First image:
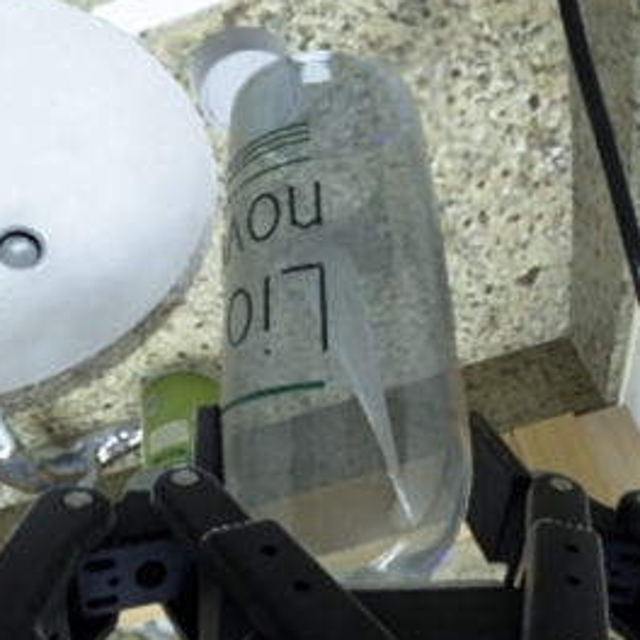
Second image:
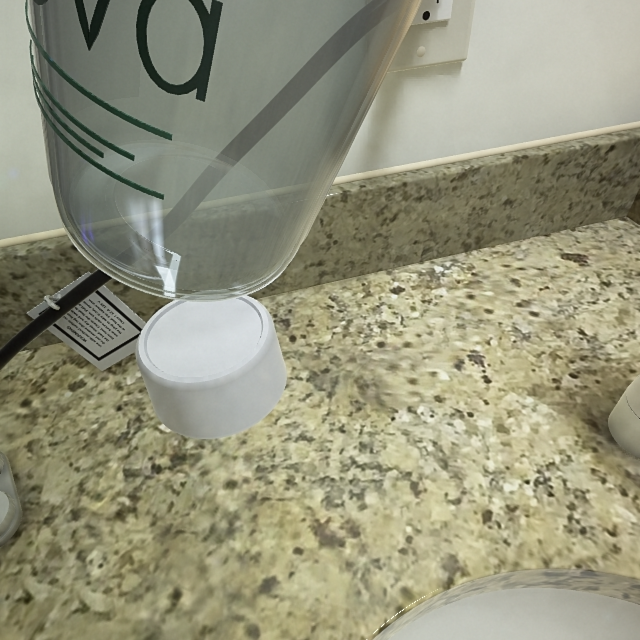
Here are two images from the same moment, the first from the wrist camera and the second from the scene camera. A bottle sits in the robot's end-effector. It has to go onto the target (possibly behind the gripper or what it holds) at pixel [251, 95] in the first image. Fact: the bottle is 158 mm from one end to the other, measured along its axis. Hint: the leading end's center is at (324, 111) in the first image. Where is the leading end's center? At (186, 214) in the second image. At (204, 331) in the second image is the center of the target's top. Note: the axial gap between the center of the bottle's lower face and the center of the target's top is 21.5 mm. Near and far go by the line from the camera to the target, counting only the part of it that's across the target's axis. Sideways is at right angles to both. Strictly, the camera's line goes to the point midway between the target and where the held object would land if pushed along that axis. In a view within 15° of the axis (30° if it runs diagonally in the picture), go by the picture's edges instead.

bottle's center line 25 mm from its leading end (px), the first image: (329, 177)
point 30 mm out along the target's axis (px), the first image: (267, 136)
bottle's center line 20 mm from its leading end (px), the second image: (199, 145)
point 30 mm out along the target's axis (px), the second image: (171, 226)
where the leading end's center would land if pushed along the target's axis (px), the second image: (205, 283)
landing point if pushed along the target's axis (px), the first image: (308, 83)
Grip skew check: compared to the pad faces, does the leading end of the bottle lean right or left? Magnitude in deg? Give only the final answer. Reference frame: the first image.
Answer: 0 deg
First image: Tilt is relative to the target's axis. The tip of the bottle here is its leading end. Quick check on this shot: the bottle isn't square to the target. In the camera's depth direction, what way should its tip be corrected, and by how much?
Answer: Away from the camera, 19°
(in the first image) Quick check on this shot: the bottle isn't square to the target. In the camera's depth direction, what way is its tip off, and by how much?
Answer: Toward the camera, 19°
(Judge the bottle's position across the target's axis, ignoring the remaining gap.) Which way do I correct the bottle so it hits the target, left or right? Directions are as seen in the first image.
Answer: left
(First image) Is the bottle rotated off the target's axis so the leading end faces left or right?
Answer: right
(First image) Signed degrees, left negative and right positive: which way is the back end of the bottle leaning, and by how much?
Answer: -16°
